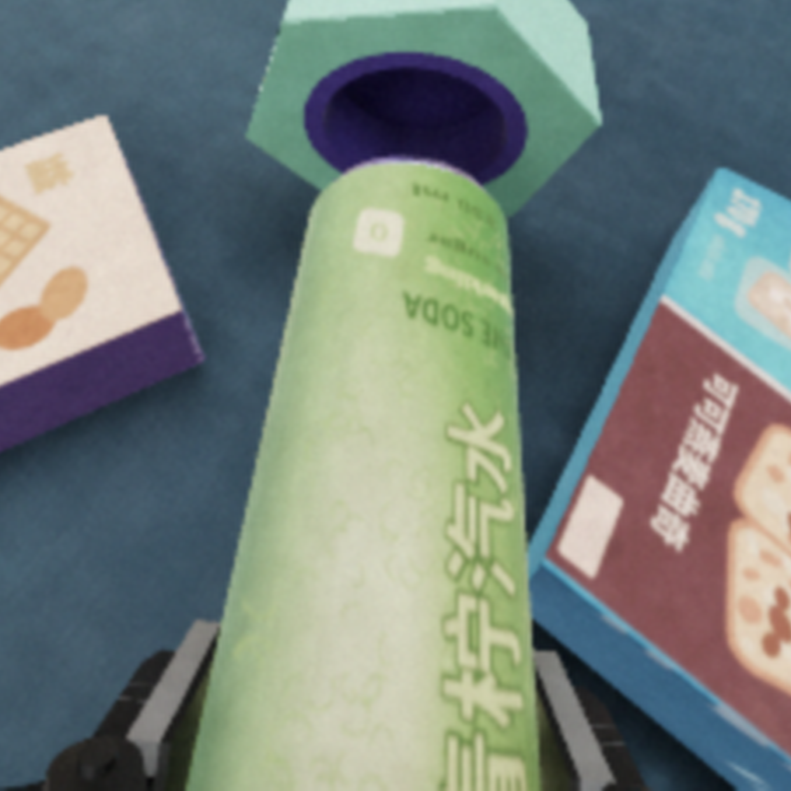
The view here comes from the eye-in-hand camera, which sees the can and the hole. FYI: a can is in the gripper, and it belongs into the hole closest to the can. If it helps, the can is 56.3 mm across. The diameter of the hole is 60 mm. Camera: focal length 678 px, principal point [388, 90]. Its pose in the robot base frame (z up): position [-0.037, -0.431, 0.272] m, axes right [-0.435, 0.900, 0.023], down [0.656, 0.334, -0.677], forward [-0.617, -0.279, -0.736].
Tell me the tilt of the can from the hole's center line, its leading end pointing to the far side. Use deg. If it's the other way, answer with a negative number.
+6
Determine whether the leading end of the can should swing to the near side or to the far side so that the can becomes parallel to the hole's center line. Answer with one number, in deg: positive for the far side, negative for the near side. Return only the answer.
-6
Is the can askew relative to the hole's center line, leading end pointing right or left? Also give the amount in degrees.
1° left
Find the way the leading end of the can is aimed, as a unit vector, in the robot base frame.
[-0.93, -0.35, -0.11]
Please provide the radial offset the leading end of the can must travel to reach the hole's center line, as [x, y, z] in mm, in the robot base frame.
[0.3, -0.9, -1.5]
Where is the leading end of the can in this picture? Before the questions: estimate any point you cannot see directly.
[409, 213]
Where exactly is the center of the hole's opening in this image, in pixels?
[413, 132]
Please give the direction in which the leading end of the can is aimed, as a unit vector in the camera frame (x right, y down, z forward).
[0.08, -0.65, 0.75]
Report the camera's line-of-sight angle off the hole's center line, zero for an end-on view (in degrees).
51
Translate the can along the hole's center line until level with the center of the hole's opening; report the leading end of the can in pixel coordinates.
[417, 129]
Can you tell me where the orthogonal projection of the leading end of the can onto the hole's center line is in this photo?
[405, 215]
